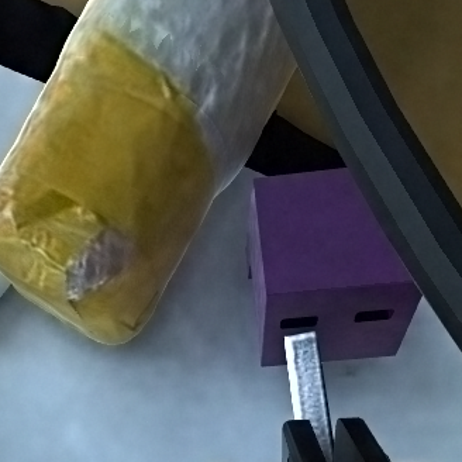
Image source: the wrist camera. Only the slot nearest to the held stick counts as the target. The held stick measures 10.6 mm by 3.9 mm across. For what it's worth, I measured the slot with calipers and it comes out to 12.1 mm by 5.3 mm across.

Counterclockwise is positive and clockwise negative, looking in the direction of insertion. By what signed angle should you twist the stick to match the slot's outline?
-11°
